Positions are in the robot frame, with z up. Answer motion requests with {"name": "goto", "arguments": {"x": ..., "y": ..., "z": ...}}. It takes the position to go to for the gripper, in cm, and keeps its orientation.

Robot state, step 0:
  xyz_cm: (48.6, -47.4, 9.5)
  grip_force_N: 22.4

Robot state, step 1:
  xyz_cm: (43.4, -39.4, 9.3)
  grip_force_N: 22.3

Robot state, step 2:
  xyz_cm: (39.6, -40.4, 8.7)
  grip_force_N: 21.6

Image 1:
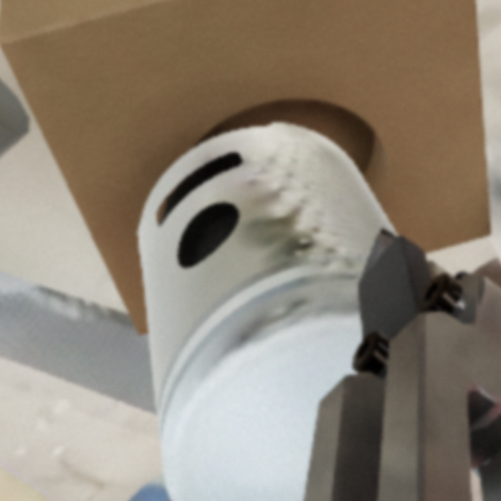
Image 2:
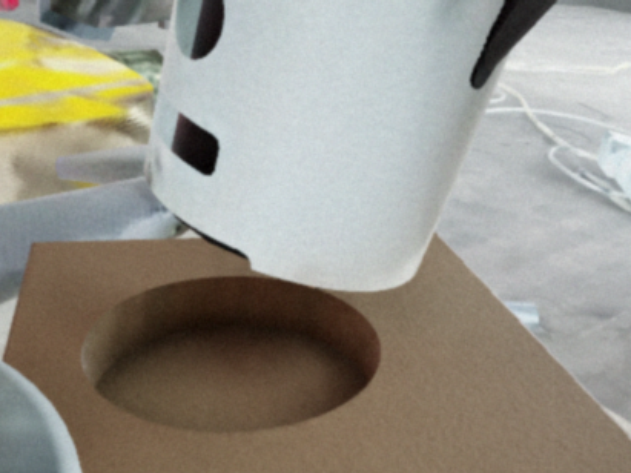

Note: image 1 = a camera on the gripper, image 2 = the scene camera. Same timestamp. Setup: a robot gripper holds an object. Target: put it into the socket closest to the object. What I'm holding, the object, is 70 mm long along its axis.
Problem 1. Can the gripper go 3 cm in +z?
{"name": "goto", "arguments": {"x": 39.6, "y": -40.4, "z": 11.7}}

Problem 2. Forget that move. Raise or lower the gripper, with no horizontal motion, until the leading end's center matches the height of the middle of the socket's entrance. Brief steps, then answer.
Now at (39.6, -40.4, 8.7)
Move by (0.0, 0.0, -2.2)
x: 39.6 + 0.0 = 39.6
y: -40.4 + 0.0 = -40.4
z: 8.7 - 2.2 = 6.5
Final answer: {"name": "goto", "arguments": {"x": 39.6, "y": -40.4, "z": 6.5}}

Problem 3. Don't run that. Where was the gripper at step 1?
(43.4, -39.4, 9.3)
